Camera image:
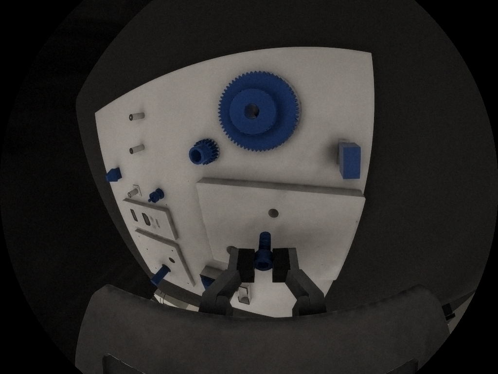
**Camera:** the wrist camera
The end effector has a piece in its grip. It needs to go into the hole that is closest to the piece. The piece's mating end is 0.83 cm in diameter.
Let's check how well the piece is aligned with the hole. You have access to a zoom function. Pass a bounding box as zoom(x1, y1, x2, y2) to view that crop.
zoom(210, 180, 310, 280)
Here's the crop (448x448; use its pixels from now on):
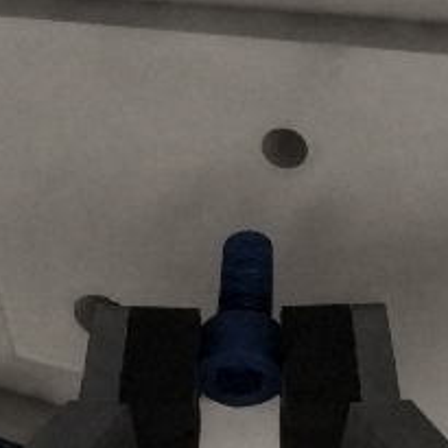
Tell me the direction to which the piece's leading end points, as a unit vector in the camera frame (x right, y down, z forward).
[0.12, -0.42, 0.90]
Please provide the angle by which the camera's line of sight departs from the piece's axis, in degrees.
41 degrees
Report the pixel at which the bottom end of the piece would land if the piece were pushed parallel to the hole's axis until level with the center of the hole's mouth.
[280, 161]
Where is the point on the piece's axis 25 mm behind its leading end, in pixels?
[239, 360]
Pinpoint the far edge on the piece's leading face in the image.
[241, 264]
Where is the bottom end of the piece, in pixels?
[248, 246]
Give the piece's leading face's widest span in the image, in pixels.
50 px
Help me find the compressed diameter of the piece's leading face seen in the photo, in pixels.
37 px
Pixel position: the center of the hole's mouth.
[284, 148]
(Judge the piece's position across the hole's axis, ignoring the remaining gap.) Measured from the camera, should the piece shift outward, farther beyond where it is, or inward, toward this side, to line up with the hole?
Inward
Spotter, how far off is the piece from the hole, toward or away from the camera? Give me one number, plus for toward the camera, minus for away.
-3.1 mm
